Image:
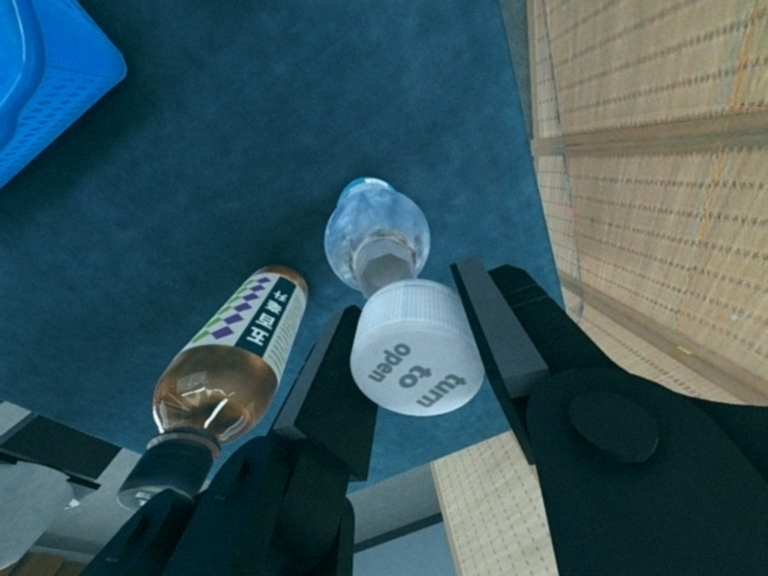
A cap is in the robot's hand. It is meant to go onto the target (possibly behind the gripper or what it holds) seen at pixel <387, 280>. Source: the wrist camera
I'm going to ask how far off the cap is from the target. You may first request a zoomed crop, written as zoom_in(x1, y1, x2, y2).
zoom_in(310, 210, 530, 430)
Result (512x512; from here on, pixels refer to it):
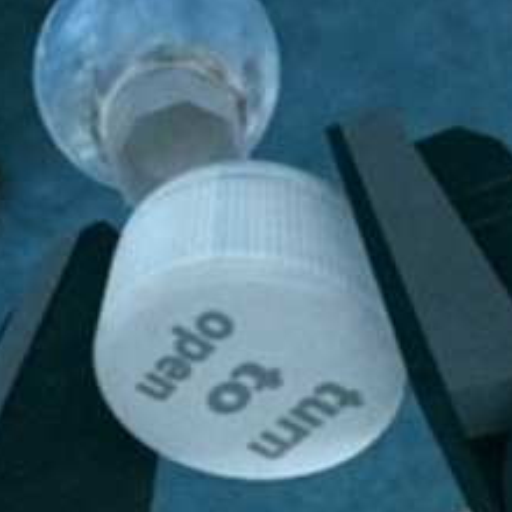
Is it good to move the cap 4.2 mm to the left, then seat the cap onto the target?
No. Swing the cap's rear end 13.0° to the right and 3.9° further from the camera, pivoting on its leading end. Then make that move, and slide it straight on.
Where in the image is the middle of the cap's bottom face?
(245, 274)
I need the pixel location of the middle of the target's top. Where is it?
(179, 163)
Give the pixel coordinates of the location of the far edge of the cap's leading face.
(269, 367)
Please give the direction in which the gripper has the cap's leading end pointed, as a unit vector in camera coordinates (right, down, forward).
[0.13, -0.48, 0.87]
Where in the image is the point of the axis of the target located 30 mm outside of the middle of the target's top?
(207, 268)
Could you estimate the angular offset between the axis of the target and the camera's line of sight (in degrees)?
27.7°
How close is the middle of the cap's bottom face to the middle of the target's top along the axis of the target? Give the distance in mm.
34.1 mm
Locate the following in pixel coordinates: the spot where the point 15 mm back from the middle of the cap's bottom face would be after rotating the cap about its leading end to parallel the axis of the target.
(280, 373)
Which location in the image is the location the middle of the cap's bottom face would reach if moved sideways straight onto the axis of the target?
(213, 289)
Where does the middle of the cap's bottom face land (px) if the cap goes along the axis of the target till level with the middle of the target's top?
(201, 152)
